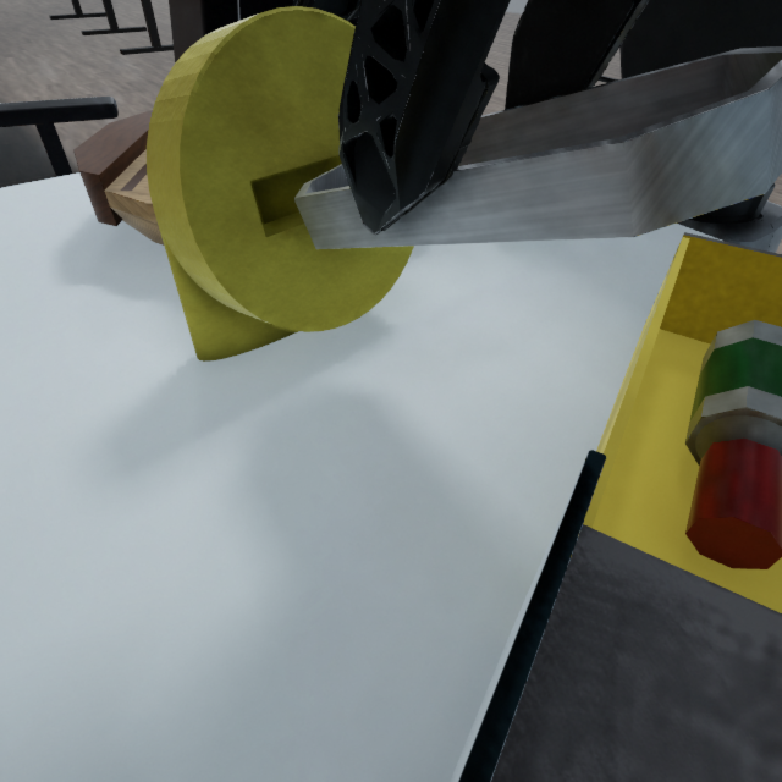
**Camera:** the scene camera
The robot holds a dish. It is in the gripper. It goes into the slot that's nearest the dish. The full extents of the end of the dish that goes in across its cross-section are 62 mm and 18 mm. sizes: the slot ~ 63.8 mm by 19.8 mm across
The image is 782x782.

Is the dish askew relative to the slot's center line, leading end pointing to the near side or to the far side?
far side
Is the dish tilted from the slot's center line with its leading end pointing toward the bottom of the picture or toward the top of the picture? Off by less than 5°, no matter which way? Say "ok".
down
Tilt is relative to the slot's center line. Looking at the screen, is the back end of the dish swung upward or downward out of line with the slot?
upward
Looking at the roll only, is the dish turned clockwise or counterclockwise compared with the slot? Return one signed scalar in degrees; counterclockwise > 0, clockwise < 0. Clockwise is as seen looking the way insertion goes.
8
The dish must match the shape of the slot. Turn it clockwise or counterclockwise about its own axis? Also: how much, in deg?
8° clockwise
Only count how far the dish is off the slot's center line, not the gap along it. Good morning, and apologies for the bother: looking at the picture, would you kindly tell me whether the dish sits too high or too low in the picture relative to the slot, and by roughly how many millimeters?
Too low, by 2 mm
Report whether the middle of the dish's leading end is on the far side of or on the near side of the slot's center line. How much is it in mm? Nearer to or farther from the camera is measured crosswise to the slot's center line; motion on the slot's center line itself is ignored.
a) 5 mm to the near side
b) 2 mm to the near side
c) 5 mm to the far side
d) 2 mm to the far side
d
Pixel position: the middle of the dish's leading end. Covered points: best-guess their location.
(339, 193)
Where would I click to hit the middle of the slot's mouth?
(326, 187)
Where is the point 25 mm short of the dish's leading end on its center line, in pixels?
(382, 185)
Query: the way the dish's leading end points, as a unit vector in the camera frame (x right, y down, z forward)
[-0.67, -0.18, 0.72]
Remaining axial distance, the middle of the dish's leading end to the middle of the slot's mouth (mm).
6 mm
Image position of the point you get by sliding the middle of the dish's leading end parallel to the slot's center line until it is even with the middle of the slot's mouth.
(330, 192)
